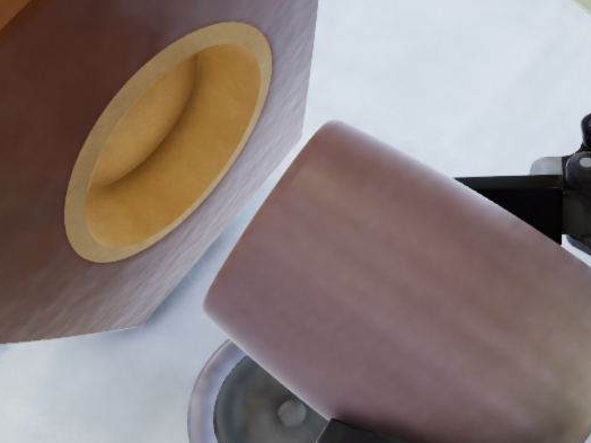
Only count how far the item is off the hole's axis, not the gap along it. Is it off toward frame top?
Yes
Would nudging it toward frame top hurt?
Yes
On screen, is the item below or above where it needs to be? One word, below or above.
above
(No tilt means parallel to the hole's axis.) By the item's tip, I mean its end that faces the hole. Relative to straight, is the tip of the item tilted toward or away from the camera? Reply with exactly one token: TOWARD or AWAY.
TOWARD
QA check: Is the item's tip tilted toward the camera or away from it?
The tip is tilted 5° toward the camera.
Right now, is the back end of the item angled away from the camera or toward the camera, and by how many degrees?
Away from the camera, 5 degrees
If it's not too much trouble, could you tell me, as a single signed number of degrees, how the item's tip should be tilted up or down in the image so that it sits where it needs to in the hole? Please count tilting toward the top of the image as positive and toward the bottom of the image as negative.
+4°
